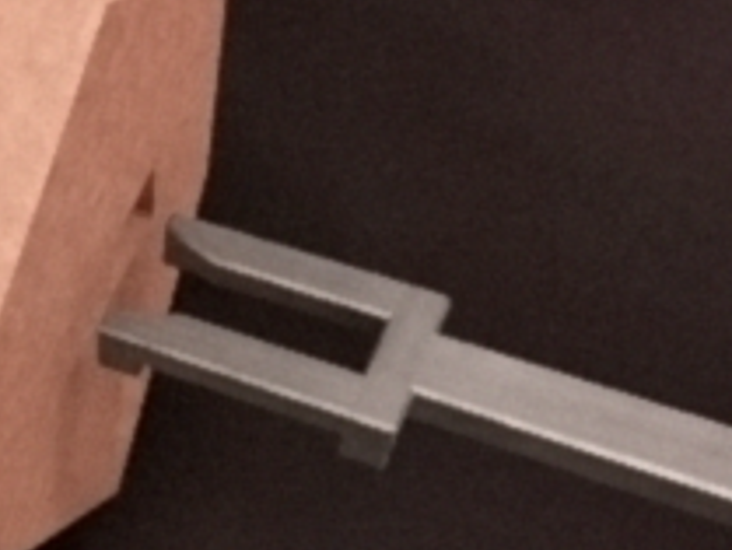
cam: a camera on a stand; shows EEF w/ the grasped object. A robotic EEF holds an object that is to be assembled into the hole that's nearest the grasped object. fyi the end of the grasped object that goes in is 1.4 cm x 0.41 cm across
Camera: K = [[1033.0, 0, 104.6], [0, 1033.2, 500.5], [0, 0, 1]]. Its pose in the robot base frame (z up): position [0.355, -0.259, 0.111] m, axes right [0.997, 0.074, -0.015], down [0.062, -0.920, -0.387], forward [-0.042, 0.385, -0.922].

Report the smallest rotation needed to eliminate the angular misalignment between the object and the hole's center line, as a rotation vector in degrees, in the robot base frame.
[2, 4, 1]
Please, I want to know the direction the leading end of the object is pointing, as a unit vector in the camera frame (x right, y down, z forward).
[-0.90, -0.35, 0.25]
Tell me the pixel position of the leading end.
(135, 285)
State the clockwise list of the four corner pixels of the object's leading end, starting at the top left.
(173, 209), (170, 250), (95, 366), (94, 326)
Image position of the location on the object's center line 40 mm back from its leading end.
(685, 467)
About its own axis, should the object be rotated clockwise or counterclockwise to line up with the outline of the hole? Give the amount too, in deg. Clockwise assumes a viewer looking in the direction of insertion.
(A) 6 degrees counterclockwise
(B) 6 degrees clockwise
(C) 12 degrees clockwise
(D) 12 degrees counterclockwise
D
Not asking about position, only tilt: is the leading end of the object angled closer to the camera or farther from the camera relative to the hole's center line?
farther
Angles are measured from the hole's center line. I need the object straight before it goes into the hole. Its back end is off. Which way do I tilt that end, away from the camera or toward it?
Away from the camera.
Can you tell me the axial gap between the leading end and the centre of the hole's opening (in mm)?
2 mm
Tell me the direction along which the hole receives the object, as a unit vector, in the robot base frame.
[-0.94, 0.34, 0.00]
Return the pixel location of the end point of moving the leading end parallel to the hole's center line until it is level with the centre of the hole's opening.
(108, 275)
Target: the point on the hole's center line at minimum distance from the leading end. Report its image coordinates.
(139, 280)
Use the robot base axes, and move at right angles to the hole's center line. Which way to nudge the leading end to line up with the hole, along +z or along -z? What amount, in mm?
0 mm
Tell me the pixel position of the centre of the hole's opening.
(111, 271)
